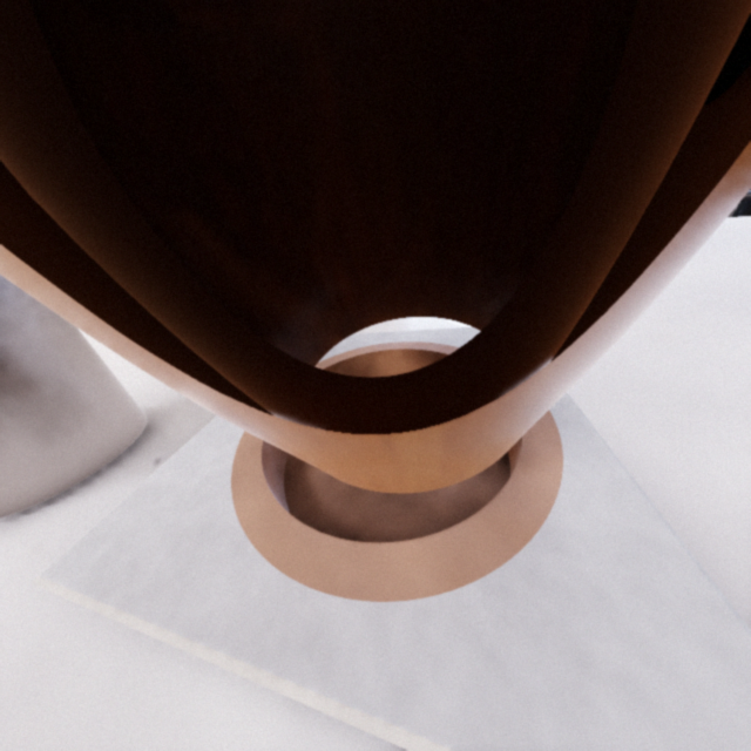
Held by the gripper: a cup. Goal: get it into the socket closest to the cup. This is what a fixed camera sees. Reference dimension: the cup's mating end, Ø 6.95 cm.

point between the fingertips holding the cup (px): [367, 152]
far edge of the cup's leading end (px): [387, 318]
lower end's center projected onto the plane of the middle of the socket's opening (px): [402, 397]
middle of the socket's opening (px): [383, 403]
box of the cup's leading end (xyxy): [294, 314, 531, 495]

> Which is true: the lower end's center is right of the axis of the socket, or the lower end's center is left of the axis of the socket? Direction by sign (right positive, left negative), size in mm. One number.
6.1

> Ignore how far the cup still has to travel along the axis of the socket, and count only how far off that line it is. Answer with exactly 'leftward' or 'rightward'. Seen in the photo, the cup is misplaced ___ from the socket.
rightward
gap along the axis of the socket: 8.6 mm

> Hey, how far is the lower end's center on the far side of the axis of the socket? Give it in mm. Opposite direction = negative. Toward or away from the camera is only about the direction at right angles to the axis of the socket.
1.9
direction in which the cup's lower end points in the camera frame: [0.22, 0.69, 0.69]
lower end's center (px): [399, 374]
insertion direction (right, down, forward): [0.15, 0.83, 0.54]

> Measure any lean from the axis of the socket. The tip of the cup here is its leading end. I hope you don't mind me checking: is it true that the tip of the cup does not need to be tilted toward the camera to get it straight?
No

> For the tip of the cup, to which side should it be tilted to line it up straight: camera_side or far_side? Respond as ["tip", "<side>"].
["tip", "camera_side"]
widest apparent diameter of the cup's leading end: 239 px
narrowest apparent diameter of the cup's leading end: 178 px
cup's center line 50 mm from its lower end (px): [348, 123]
